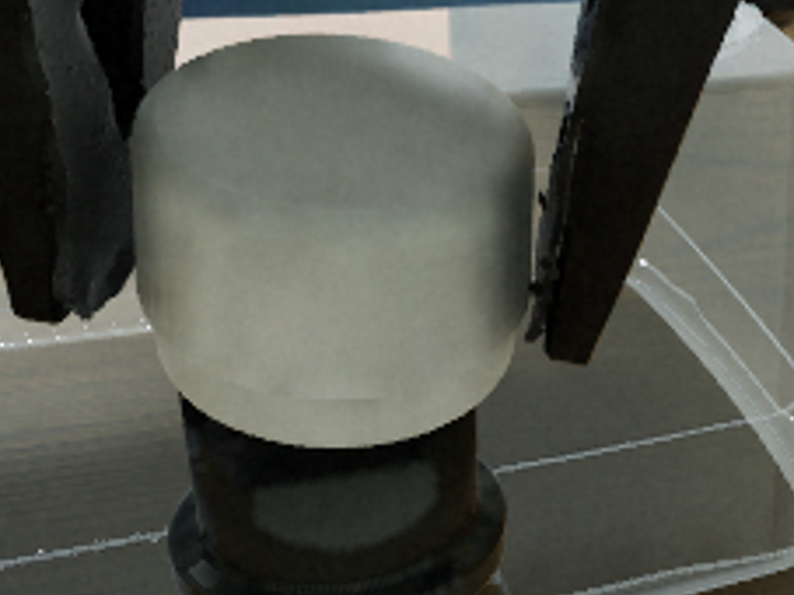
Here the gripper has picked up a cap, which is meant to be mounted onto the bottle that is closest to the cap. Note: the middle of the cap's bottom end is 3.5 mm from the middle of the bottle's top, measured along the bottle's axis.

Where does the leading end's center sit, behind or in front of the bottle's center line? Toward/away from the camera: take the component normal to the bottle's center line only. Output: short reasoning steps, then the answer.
Leading end at [342, 331], bottle at [332, 374]
Gap along the axis ≈ 3.5 mm
Pushed straight on, it lands at [345, 366]
Its miss has a component of 7.3 px away from the viewer
Scale that way ≈ 6.05 px/mm
Offset = 7.3 / 6.05 = 1.2 mm
=> Behind
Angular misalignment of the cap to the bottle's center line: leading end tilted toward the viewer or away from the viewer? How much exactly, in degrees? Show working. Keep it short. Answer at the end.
Leading end at [342, 331]
20 mm back along its center line: [341, 132]
If it were straight, that would be at [326, 111]
The difference has a component of 16.9 px toward the viewer
At about 4.83 px/mm, that's 16.9 / 4.83 = 3.5 mm
Its tail end leans asin(3.5 / 20) = 10° that way, so its leading end points away from the viewer
=> Away, 10 degrees
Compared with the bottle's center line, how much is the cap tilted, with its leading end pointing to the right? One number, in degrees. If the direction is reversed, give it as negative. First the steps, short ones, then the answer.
Leading end at [342, 331]
20 mm back along its center line: [341, 132]
If it were straight, that would be at [326, 111]
The difference has a component of 13.4 px to the right
At about 13.62 px/mm, that's 13.4 / 13.62 = 1.0 mm
Its tail end leans asin(1.0 / 20) = 3° that way, so its leading end points to the left
=> -3
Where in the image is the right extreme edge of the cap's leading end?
[513, 325]
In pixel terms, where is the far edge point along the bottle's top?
[327, 306]
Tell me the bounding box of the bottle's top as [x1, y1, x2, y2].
[178, 306, 477, 455]
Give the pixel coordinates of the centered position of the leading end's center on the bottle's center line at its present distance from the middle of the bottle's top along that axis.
[329, 339]
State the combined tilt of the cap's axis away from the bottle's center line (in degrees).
10 degrees
